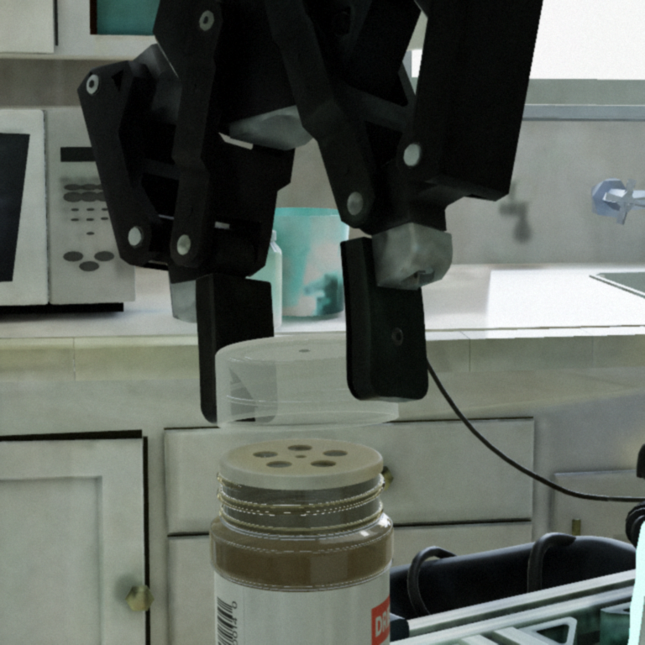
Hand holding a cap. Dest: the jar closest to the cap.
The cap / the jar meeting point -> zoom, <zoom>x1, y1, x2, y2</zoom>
<zoom>140, 230, 500, 590</zoom>
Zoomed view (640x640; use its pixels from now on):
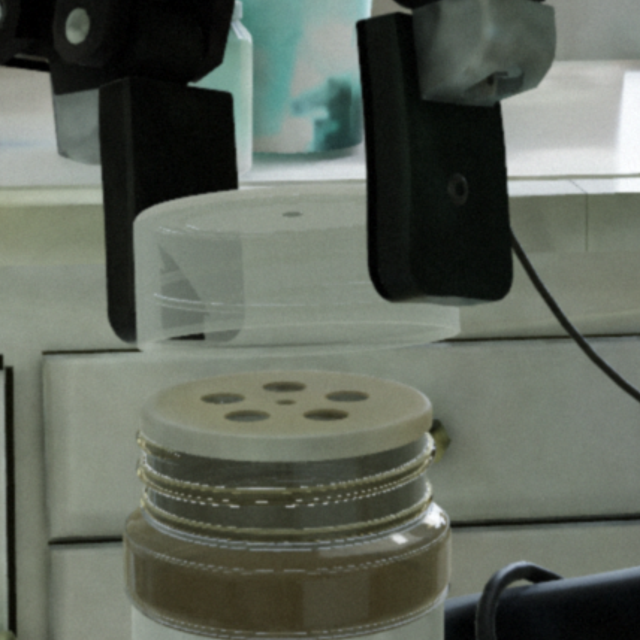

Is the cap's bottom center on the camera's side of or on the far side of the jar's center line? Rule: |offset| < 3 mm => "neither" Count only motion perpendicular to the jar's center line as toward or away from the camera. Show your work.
Bottom at (298,341), jar at (285,400)
Gap along the axis ≈ 7.4 mm
Pushed straight on, it lands at (299,394)
Its miss has a component of 6.6 px away from the camera
Scale that way ≈ 1.7 px/mm
Offset = 6.6 / 1.7 = 3.9 mm
Answer: far side

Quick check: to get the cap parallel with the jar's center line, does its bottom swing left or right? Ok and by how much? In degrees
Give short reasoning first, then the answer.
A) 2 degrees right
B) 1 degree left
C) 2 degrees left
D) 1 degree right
Bottom at (298,341)
10 mm back along its center line: (295,268)
If it were straight, that would be at (298,268)
The difference has a component of 2.6 px left
At about 7.37 px/mm, that's 2.6 / 7.37 = 0.4 mm
Its top leans asin(0.4 / 10) = 2° that way, so its bottom points right
Answer: C

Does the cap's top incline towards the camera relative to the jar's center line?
no

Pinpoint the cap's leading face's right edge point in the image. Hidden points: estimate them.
(460,333)

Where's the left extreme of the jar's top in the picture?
(137,402)

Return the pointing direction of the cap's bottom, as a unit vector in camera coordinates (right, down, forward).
[0.05, 0.98, -0.17]
